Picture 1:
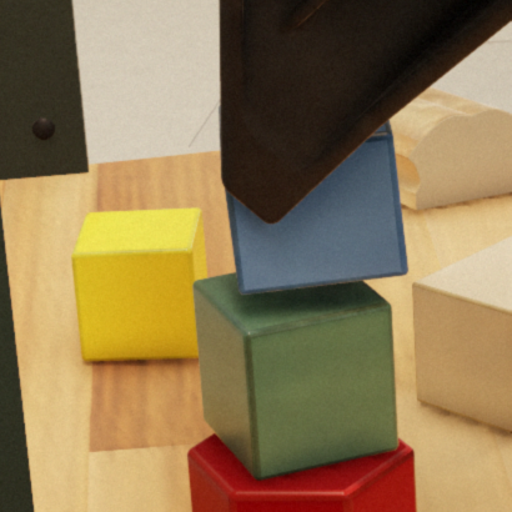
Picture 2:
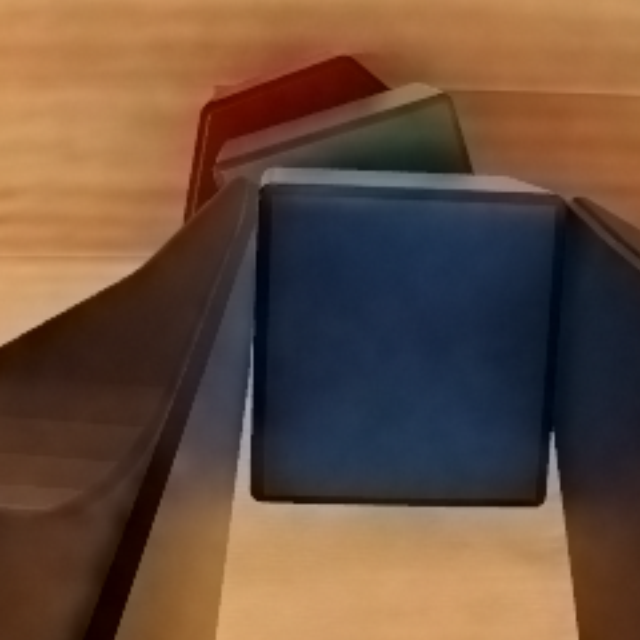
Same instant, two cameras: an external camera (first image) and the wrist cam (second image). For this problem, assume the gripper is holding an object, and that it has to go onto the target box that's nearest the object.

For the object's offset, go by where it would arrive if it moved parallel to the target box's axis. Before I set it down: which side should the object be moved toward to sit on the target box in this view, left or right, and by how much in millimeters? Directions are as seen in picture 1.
Left, 6 millimeters
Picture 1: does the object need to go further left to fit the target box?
yes
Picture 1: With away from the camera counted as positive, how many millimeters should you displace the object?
-2 mm
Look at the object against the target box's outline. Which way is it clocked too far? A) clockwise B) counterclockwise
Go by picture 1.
A
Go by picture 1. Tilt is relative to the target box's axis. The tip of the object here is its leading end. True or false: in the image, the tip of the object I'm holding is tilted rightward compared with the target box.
True
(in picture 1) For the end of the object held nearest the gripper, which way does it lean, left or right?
left
